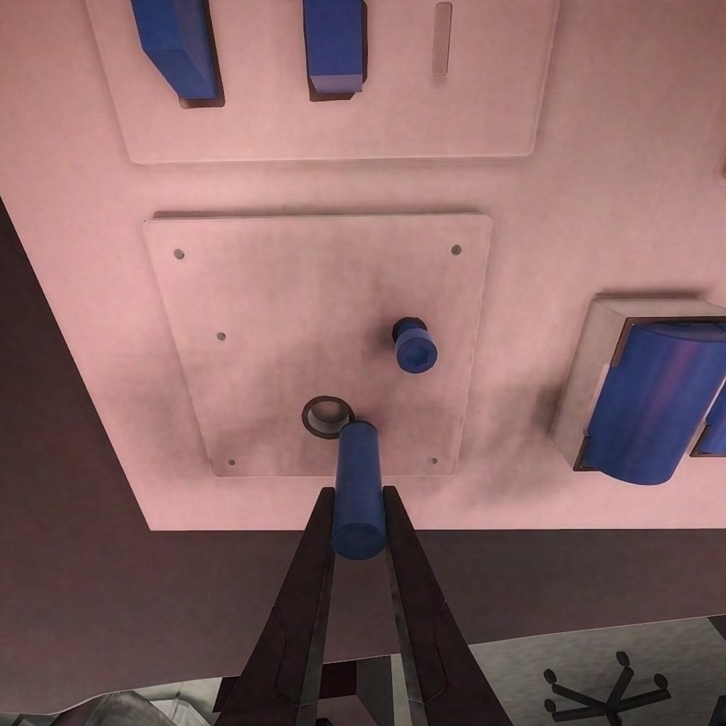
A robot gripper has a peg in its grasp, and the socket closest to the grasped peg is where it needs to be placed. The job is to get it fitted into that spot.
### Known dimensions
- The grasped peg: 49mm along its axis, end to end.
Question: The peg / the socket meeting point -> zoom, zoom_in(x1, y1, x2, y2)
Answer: zoom_in(240, 390, 450, 600)
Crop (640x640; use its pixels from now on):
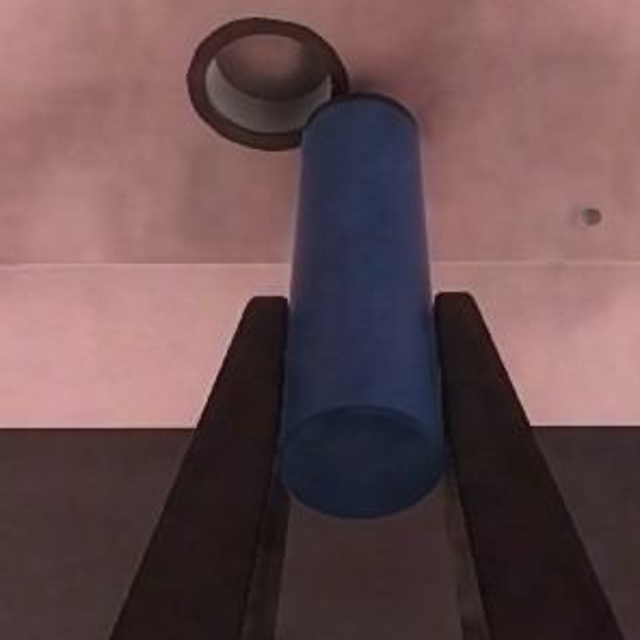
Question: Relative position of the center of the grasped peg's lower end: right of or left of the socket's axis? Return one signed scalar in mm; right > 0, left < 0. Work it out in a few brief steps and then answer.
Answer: Leading end at (361, 138), socket at (268, 87)
Gap along the axis ≈ 2.5 mm
Pushed straight in, it lands at (361, 126)
Its miss has a component of 96.2 px right
Scale that way ≈ 7.31 px/mm
Offset = 96.2 / 7.31 = 13.2 mm
Final answer: 13.2
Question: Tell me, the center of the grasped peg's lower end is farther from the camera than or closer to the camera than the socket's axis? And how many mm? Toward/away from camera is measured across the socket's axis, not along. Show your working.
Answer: Leading end at (361, 138), socket at (268, 87)
Gap along the axis ≈ 2.5 mm
Pushed straight in, it lands at (361, 126)
Its miss has a component of 31.5 px farther from the camera
Scale that way ≈ 5.87 px/mm
Offset = 31.5 / 5.87 = 5.4 mm
Final answer: farther, 5.4 mm
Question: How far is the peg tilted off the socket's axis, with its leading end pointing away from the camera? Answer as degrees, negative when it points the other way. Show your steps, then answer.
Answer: If it were straight, the peg would be seen about 39° from end-on
It's seen about 38° from end-on
Its back end leans 39 - 38 = 1° closer to the camera, so its leading end points farther from the camera
Final answer: 1
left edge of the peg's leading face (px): (302, 133)
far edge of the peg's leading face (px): (355, 184)
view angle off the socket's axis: 37 degrees
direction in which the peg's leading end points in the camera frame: [-0.01, -0.44, 0.90]
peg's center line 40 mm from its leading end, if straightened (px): (354, 390)
